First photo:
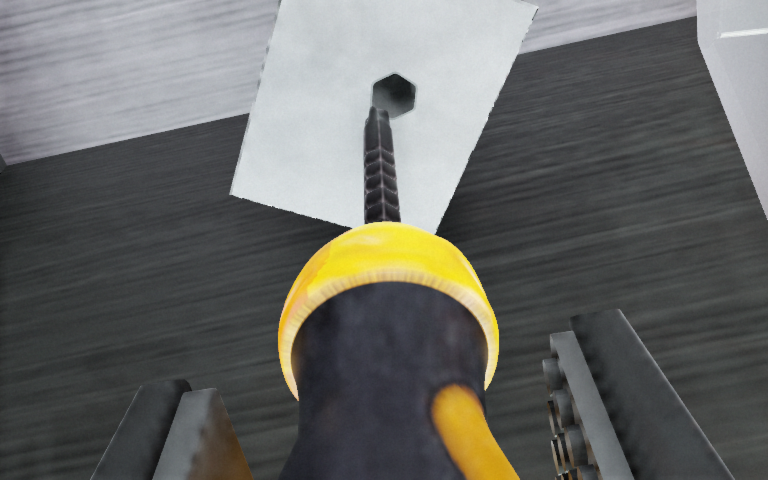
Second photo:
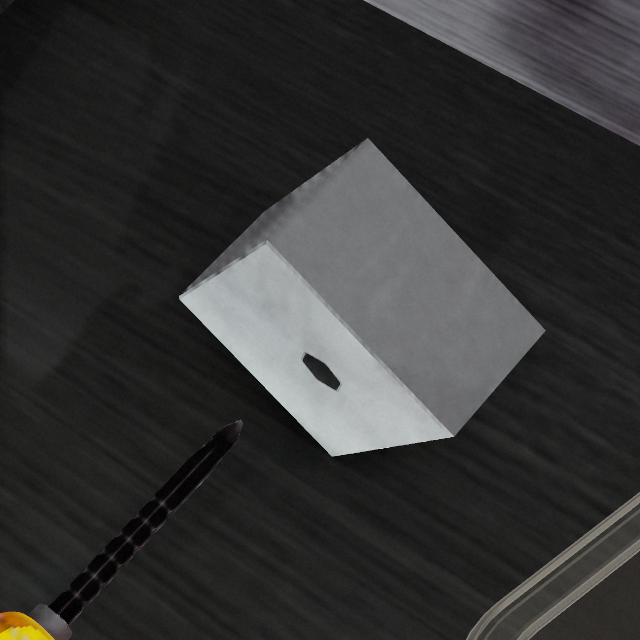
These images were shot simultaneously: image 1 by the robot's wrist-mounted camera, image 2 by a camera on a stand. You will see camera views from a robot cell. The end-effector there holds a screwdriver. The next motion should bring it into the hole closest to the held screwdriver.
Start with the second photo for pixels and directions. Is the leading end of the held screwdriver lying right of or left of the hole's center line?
Left

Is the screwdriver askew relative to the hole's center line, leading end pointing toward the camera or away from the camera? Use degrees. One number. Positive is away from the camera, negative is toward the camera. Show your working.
If it were straight, the screwdriver would be seen about 75° from end-on
It's seen about 72° from end-on
Its tail end leans 75 - 72 = 3° toward the camera, so its leading end points away from the camera
Final answer: +3

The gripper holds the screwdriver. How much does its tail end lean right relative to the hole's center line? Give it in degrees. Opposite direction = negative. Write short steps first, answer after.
Leading end at [241, 421]
50 mm back along its center line: [79, 593]
If it were straight, that would be at [78, 594]
The difference has a component of 0.9 px right
At about 4.93 px/mm, that's 0.9 / 4.93 = 0.2 mm
Its tail end leans asin(0.2 / 50) = 0° that way
Final answer: 0

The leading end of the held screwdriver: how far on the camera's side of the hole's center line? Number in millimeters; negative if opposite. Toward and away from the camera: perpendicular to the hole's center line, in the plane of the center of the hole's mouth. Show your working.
The second photo: leading end at [241, 421], hole at [321, 371]
The first photo: leading end at [376, 110], hole at [393, 96]
Let g be the gap along the axis, d the offset away from the second photo's camera, and s the offset to the right in the second photo
s ≈ -5.4 mm
In the second photo it looks 19.5 mm out along the axis: 0.95 g + 0.32 d = 19.5
In the first photo it looks 2.5 mm out along the axis: 0.39 g + 0.89 d + 0.22 s = 2.5
Solving: g = 22.4 mm, d = -5.7 mm
Final answer: +5.7
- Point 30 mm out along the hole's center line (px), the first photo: [397, 153]
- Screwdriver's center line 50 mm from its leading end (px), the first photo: [383, 229]
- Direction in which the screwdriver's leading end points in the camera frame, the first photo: [-0.03, -0.52, 0.86]
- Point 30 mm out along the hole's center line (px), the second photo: [232, 467]
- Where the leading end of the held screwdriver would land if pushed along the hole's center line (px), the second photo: [309, 349]
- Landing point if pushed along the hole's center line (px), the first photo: [375, 70]

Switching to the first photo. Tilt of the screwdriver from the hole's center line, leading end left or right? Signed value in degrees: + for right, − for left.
-1

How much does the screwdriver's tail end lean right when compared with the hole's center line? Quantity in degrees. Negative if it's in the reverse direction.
+1

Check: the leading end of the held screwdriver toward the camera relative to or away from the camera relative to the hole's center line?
Toward
